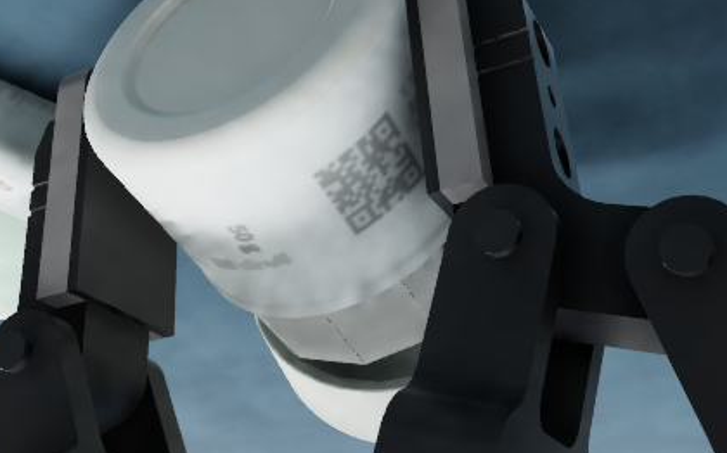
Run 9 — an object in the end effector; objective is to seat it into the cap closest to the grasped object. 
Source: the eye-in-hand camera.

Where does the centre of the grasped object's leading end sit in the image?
(379, 240)
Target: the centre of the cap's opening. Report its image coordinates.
(393, 253)
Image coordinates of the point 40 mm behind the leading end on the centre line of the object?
(260, 69)
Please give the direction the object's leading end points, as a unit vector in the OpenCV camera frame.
[0.44, 0.64, 0.63]
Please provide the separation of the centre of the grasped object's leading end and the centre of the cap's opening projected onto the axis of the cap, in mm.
7 mm
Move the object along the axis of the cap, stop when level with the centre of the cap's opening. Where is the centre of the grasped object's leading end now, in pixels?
(390, 263)
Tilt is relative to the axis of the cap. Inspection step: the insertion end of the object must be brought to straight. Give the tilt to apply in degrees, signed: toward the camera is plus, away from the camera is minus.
-7°
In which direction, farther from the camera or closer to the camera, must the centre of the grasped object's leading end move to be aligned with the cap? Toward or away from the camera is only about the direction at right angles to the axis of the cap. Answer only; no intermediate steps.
farther
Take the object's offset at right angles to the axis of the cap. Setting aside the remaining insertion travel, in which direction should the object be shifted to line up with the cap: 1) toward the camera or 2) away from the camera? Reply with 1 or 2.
2
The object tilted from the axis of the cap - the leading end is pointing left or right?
right
